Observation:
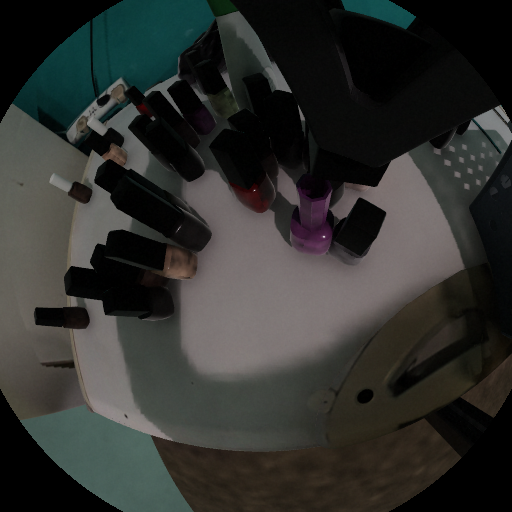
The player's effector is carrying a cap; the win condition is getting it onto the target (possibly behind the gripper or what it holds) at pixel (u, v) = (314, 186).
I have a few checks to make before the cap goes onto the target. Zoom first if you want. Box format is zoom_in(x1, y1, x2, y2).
zoom_in(210, 60, 430, 280)
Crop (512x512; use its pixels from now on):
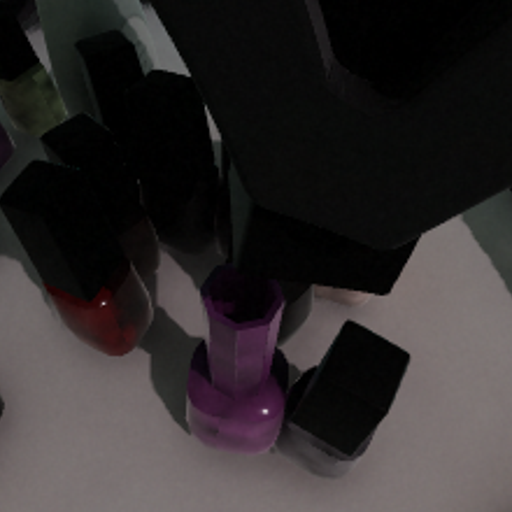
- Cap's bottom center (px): (307, 224)
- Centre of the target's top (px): (242, 293)
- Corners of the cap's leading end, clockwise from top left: (228, 167), (362, 187), (392, 297), (234, 275)
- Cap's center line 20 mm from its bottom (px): (350, 92)
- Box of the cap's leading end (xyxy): [228, 167, 392, 297]
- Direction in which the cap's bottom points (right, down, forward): [0.10, 0.27, 0.96]
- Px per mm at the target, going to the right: 5.6
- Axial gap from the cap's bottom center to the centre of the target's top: 2.51 cm
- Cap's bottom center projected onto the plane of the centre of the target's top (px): (288, 317)
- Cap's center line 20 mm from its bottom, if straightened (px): (326, 96)
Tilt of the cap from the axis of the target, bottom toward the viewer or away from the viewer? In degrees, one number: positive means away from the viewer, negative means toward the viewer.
-5.5
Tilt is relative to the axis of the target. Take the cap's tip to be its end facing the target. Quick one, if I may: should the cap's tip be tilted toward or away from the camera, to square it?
Away
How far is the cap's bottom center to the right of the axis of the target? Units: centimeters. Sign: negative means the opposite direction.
0.86
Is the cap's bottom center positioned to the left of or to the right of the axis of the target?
Right
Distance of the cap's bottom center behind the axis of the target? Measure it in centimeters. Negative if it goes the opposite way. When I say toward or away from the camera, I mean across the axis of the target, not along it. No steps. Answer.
-0.35
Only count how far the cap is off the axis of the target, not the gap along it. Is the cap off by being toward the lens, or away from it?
Toward the lens, 3.5 mm.
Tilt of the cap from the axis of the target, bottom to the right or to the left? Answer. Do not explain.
Left
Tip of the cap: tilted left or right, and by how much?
Left by 7.0°
